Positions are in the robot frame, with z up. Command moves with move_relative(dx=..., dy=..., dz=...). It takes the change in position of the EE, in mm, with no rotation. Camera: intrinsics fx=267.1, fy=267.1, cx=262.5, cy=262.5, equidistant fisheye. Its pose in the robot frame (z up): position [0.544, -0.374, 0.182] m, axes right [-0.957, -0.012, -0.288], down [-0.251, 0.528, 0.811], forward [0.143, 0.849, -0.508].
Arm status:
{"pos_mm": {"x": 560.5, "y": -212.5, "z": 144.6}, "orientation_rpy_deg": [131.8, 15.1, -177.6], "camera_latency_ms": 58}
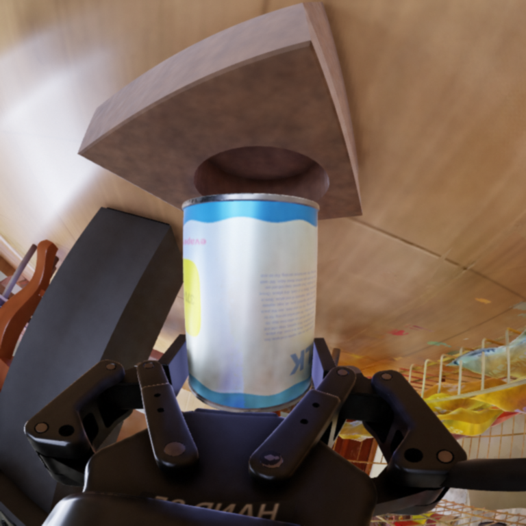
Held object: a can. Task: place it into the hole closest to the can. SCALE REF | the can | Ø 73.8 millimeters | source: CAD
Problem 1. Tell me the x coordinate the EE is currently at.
560.5 mm

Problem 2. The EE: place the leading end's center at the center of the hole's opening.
move_relative(dx=-2.0, dy=-3.5, dz=-12.9)
